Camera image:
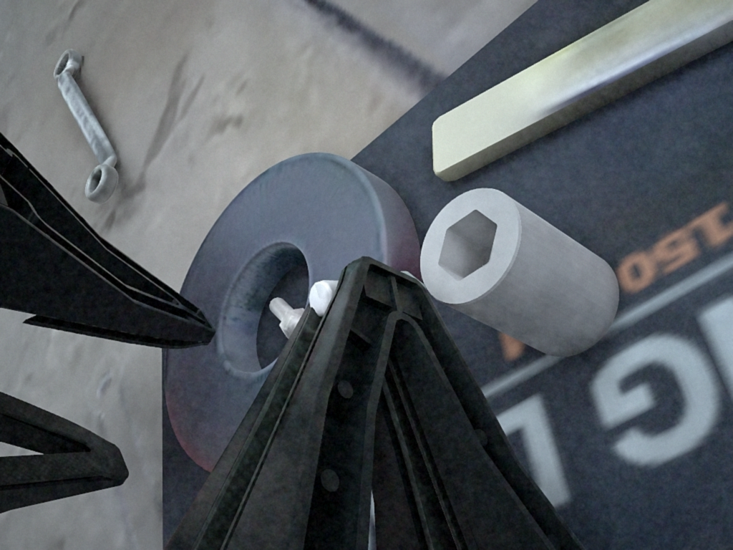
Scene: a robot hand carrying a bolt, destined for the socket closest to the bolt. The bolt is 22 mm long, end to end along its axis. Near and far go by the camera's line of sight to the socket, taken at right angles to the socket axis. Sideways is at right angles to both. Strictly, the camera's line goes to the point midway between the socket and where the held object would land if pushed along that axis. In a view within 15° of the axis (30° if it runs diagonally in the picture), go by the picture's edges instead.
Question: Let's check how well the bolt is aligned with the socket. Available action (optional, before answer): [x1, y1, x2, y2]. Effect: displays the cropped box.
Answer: [210, 110, 600, 500]
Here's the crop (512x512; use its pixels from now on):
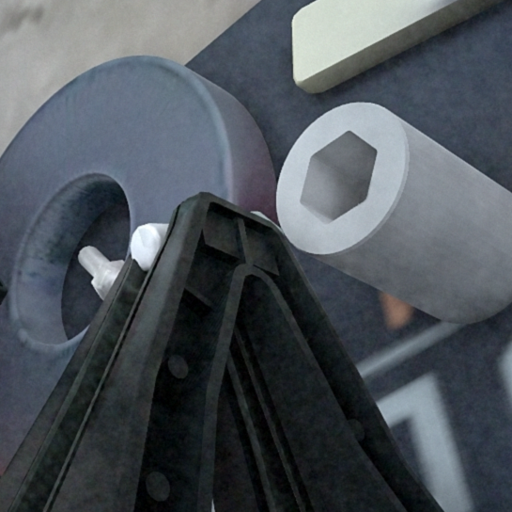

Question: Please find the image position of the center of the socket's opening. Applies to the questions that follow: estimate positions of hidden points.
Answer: [337, 177]

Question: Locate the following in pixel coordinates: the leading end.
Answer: [263, 247]

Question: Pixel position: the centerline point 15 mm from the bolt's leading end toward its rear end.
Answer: [182, 248]

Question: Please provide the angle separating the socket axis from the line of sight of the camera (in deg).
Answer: 45

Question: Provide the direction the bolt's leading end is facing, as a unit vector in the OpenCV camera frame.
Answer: [0.73, 0.01, 0.68]

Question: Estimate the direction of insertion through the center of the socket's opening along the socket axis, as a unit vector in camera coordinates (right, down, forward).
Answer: [0.69, 0.33, 0.64]

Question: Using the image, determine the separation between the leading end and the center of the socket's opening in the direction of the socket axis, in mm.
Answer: 10.7

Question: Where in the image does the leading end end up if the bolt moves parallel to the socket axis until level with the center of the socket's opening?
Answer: [313, 271]

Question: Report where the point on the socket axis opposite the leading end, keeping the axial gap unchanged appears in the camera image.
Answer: [290, 149]

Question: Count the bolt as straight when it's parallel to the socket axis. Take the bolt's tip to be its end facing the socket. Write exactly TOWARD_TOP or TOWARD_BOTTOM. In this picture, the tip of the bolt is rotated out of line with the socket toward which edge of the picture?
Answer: TOWARD_TOP

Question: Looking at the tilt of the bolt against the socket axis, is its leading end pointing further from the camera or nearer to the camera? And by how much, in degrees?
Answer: 7 degrees further

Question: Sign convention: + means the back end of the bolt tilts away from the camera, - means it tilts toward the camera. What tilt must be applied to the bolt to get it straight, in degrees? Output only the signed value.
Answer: +7
